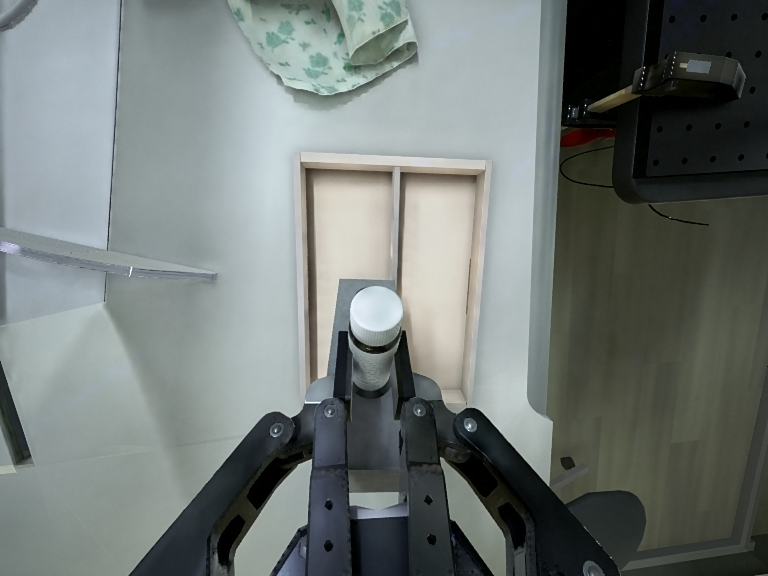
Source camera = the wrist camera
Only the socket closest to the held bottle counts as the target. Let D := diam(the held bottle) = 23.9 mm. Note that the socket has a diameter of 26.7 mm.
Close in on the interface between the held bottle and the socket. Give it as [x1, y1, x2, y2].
[210, 200, 440, 430]
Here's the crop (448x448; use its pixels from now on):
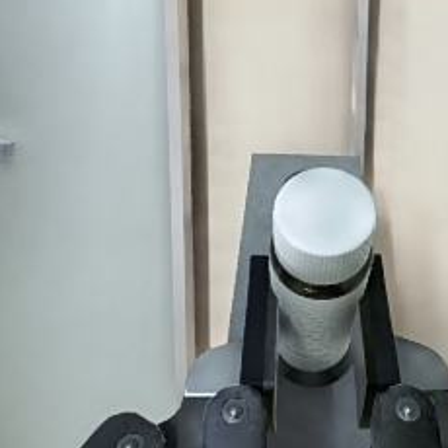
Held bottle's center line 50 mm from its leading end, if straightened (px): (318, 229)
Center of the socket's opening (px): (313, 347)
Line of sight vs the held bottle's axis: 18°
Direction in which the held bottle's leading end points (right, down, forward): [-0.07, 0.57, 0.82]
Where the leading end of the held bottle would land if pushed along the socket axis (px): (311, 341)
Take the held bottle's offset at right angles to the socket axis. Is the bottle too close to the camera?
No.
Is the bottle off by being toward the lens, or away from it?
Away from the lens, 2.0 mm.
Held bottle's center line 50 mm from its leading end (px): (319, 267)
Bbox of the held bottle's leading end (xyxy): [275, 300, 349, 373]
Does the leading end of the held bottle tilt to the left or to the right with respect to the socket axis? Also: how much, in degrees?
Left, 1°
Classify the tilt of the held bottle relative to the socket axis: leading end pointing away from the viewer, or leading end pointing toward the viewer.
Away
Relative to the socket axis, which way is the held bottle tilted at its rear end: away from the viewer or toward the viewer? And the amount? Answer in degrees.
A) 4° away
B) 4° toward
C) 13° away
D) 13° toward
D
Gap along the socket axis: 3.7 mm
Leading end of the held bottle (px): (312, 335)
